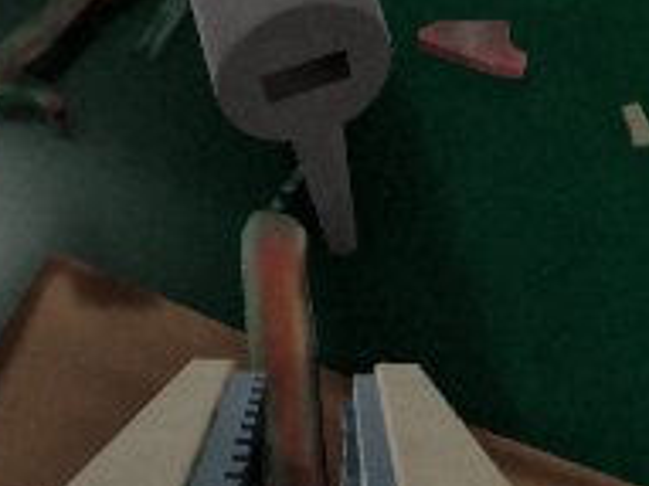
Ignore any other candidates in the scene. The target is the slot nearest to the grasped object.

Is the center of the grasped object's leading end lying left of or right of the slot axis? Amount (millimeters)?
left, 7.2 mm
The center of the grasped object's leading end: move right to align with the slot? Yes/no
yes
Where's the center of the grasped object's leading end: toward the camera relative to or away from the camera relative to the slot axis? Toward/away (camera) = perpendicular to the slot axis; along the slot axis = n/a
away
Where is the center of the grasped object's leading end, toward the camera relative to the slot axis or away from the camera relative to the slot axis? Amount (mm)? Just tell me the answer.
away, 6.8 mm
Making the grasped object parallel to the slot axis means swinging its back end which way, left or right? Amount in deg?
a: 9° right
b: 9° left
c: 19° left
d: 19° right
a
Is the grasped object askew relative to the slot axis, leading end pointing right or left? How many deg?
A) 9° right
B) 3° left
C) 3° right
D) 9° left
A
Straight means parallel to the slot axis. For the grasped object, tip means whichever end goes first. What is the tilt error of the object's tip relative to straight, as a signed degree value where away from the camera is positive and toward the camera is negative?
-10°
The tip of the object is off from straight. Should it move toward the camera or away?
away
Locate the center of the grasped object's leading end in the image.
[268, 212]
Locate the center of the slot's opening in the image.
[305, 77]
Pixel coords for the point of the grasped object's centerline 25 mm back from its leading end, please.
[294, 451]
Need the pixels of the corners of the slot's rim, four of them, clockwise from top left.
[258, 77], [346, 48], [350, 77], [266, 105]
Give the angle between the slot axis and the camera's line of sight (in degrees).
50°
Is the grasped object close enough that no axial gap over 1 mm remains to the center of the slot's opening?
no
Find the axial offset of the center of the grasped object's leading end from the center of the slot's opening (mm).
8.3 mm
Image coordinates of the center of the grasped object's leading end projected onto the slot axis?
[326, 148]
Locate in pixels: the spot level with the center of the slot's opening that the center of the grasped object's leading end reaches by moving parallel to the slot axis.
[250, 144]
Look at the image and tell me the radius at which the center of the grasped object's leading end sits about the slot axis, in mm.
9.9 mm
